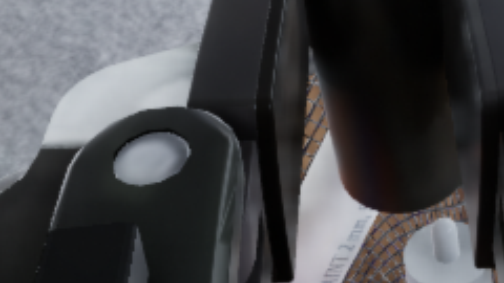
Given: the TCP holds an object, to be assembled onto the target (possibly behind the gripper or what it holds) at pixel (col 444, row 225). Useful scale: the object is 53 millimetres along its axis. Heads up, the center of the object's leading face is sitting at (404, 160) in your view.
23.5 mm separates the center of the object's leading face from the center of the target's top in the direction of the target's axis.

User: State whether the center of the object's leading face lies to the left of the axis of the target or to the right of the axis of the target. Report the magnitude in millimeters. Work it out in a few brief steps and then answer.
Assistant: Bottom at (404, 160), target at (444, 225)
Gap along the axis ≈ 23.5 mm
Pushed straight on, it lands at (408, 234)
Its miss has a component of 36.5 px to the left
Scale that way ≈ 6.3 px/mm
Offset = 36.5 / 6.3 = 5.8 mm
So: left, 5.8 mm
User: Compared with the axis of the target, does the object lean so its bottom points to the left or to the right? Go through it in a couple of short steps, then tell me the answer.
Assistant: Bottom at (404, 160)
20 mm back along its center line: (384, 51)
If it were straight, that would be at (401, 77)
The difference has a component of 17.9 px to the left
At about 8.04 px/mm, that's 17.9 / 8.04 = 2.2 mm
Its top leans asin(2.2 / 20) = 6° that way, so its bottom points to the right
So: right
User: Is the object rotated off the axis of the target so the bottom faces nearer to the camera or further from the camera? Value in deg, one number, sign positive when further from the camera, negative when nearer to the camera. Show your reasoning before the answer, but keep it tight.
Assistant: Bottom at (404, 160)
20 mm back along its center line: (384, 51)
If it were straight, that would be at (401, 77)
The difference has a component of 29.4 px further from the camera
At about 6.64 px/mm, that's 29.4 / 6.64 = 4.4 mm
Its top leans asin(4.4 / 20) = 13° that way, so its bottom points nearer to the camera
So: -13
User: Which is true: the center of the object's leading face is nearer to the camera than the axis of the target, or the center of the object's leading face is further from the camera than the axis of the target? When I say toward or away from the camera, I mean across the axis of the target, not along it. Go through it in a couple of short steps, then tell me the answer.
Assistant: Bottom at (404, 160), target at (444, 225)
Gap along the axis ≈ 23.5 mm
Pushed straight on, it lands at (408, 234)
Its miss has a component of 8.5 px nearer to the camera
Scale that way ≈ 6.02 px/mm
Offset = 8.5 / 6.02 = 1.4 mm
So: nearer
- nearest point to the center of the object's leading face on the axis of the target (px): (446, 150)
